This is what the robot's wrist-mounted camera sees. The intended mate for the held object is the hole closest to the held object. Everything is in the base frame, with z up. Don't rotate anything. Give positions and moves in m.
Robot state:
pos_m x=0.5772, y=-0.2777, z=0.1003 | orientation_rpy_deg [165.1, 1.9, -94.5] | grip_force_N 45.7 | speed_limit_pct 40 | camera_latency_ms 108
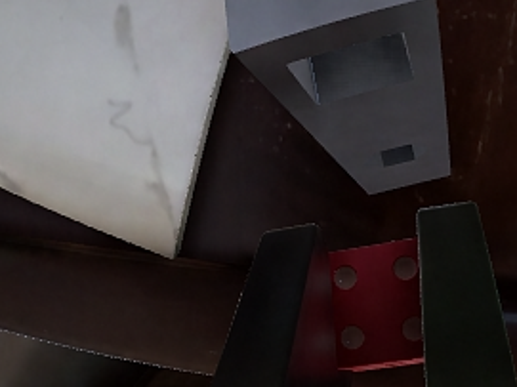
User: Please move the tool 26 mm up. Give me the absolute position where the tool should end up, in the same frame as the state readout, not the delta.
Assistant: x=0.5772, y=-0.2777, z=0.1263
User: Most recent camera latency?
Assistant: 108 ms
